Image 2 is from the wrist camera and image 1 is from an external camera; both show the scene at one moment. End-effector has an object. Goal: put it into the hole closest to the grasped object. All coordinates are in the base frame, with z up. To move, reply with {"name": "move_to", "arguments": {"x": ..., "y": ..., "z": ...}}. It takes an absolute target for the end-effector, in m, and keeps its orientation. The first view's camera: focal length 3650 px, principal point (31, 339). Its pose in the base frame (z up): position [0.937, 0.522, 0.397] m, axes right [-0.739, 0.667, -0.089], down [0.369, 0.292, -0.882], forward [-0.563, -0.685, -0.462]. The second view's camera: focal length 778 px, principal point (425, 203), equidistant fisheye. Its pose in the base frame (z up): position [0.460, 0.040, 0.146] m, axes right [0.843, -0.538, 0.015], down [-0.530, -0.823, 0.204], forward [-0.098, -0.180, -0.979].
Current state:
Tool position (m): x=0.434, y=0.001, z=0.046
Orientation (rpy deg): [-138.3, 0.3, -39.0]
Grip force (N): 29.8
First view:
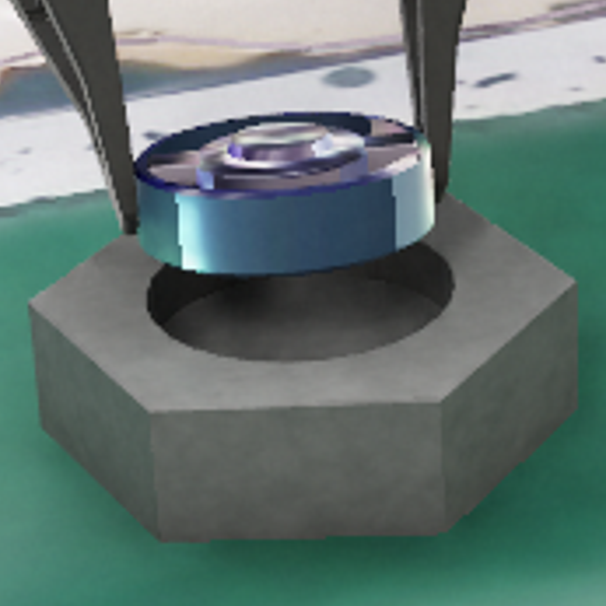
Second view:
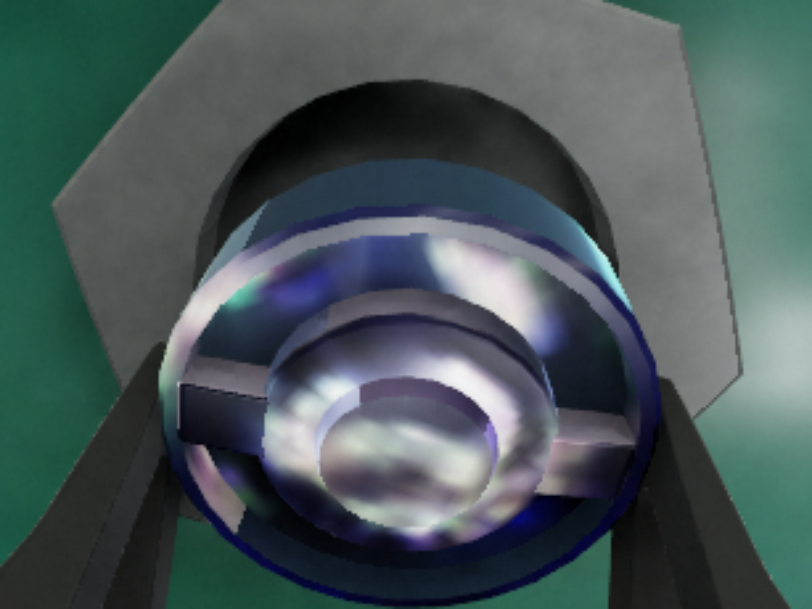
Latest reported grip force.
29.8 N
